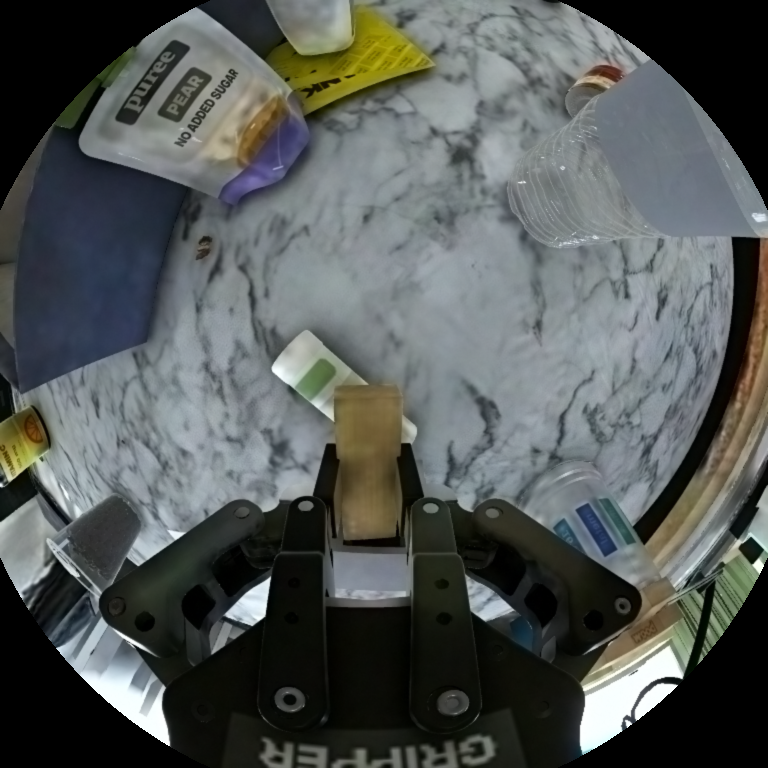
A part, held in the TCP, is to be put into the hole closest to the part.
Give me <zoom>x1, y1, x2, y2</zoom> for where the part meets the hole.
<zoom>200, 360, 450, 610</zoom>
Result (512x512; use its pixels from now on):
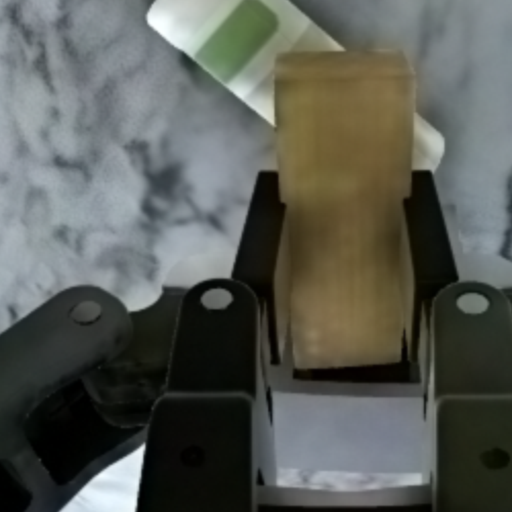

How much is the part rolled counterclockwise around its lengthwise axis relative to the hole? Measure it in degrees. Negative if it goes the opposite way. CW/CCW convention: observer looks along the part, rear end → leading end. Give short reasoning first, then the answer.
Across its leading end, its midline runs from (294, 348) to (396, 341)
Matched to the hole, that would run from (295, 342) to (397, 347)
So it's rolled about 9° counterclockwise
Answer: 9

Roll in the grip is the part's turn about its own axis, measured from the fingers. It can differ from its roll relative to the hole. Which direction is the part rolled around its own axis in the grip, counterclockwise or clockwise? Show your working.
Across its leading end, its midline runs from (294, 348) to (396, 341)
Square in the fingers, that would run from (294, 345) to (396, 345)
So it's rolled about 5° counterclockwise
Answer: Counterclockwise

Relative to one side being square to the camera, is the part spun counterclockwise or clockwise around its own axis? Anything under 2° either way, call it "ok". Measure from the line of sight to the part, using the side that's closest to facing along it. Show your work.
Across its leading end, its midline runs from (294, 348) to (396, 341)
Square to the camera, that would run from (294, 345) to (396, 344)
So it's rolled about 4° counterclockwise
Answer: Counterclockwise

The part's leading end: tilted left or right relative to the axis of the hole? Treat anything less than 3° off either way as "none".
none

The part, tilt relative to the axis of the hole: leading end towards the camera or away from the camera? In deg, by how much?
0°
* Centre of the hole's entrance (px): (358, 353)
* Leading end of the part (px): (345, 345)
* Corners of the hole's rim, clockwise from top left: (307, 327), (413, 330), (414, 380), (298, 376)
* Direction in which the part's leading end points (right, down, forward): [-0.02, 0.94, 0.33]
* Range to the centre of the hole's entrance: 15.5 cm
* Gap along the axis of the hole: 3.1 mm
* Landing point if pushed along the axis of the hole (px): (346, 353)
